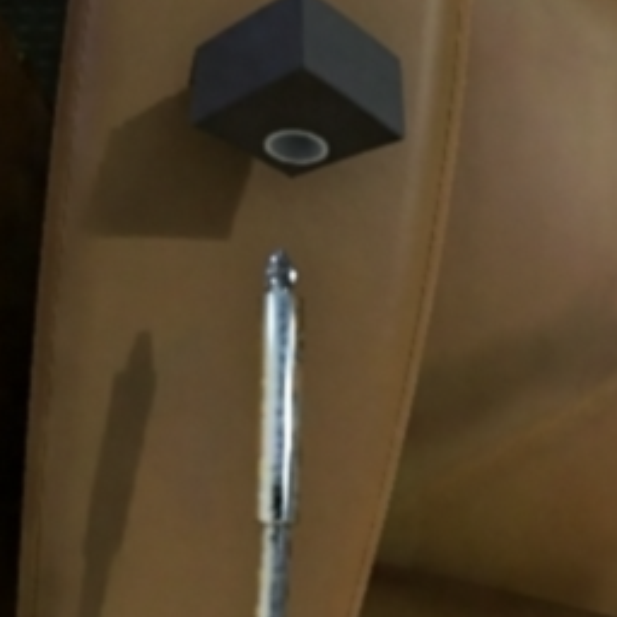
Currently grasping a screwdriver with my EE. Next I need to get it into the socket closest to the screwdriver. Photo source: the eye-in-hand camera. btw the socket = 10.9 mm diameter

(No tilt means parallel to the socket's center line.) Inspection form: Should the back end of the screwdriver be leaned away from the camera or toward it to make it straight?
The back end should be leaned 4° toward the camera.
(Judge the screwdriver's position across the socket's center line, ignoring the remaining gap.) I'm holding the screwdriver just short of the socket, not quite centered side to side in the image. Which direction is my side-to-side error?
Leftward.
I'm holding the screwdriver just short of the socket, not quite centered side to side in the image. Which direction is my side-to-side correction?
Rightward.
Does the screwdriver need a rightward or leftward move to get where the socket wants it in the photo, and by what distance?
Rightward, 2.7 mm
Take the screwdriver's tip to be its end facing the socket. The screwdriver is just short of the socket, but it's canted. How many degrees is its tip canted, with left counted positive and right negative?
+3°
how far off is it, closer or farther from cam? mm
farther, 3.3 mm
